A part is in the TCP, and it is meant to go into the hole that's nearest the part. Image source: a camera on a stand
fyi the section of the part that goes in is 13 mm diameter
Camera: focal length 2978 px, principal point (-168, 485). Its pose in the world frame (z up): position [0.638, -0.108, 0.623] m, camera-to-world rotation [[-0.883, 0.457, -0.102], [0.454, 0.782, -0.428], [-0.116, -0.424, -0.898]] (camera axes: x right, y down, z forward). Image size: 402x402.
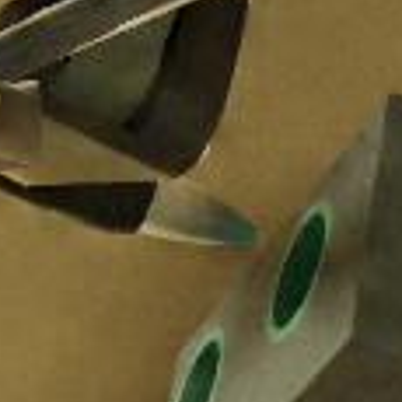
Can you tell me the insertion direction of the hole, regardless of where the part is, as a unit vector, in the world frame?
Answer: [-0.70, 0.61, -0.37]
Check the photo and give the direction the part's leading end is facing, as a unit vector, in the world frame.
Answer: [-0.71, 0.60, -0.36]
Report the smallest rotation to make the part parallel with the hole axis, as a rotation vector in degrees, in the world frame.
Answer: [0, 0, -1]
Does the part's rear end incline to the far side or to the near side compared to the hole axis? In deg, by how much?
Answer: 0°
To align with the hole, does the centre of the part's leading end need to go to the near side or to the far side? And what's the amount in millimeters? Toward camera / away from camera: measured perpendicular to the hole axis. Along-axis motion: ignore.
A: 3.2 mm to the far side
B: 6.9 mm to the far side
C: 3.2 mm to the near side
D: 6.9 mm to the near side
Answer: D
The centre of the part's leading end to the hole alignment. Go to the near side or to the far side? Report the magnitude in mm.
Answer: 6.9 mm to the near side
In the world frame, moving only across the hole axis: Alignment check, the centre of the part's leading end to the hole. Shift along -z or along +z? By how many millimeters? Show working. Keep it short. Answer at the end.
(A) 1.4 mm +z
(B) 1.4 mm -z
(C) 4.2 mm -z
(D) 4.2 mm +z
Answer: Move toward the bottom of the picture ≈ 2.8 mm, along [0.71, 0.53, -0.47]
Move to the far side ≈ -6.9 mm, along [-0.09, -0.59, -0.80]
z: 2.8 × -0.47 + -6.9 × -0.8 = 4.2 mm
Answer: D
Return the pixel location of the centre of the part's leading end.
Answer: (255, 235)
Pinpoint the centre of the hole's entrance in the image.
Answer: (298, 271)
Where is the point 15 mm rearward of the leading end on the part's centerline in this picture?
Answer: (157, 202)
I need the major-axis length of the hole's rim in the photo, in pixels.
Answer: 124
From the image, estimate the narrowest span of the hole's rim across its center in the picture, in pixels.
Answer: 32
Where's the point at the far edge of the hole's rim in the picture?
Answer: (283, 265)
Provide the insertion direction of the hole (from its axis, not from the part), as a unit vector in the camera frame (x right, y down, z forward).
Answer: [0.94, 0.31, 0.14]
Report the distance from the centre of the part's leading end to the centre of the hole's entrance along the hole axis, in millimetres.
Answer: 5.8
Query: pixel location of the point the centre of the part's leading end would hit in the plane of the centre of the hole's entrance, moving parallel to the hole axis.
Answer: (293, 248)
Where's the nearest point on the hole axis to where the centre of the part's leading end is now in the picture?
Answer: (260, 257)
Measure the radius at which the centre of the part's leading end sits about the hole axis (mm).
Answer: 7.4
